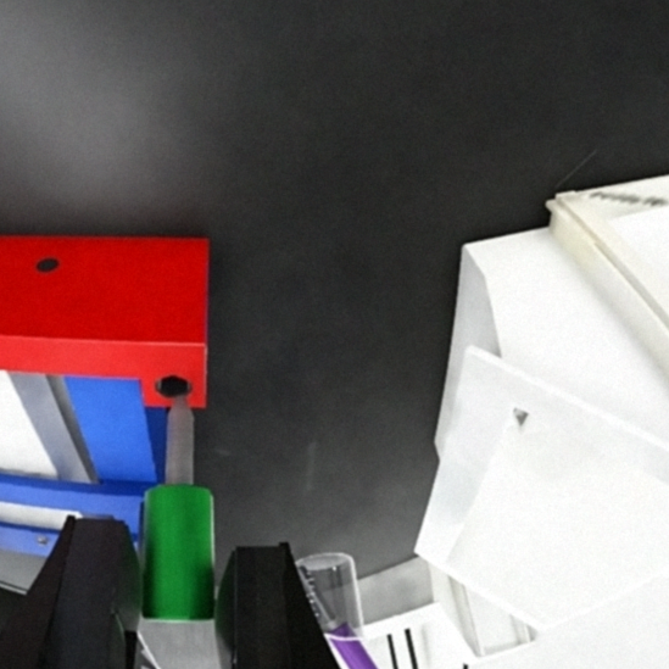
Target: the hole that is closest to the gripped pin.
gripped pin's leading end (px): (181, 398)
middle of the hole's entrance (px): (173, 388)
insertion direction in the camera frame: [-0.04, -0.61, 0.79]
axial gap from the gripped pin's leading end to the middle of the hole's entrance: 3 mm
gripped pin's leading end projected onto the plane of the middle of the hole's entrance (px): (181, 388)
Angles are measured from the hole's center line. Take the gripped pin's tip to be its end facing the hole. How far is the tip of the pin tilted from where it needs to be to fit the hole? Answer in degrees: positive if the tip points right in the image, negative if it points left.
-2°
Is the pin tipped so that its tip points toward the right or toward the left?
Its tip points toward the left.
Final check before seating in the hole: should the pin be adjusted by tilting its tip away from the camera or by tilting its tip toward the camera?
It should be adjusted by tilting its tip 9° away from the camera.
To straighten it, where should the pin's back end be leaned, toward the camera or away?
It should be leaned toward the camera.
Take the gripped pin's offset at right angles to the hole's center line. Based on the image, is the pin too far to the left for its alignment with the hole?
No
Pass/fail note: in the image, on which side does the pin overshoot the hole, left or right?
Right
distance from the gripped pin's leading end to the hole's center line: 2 mm
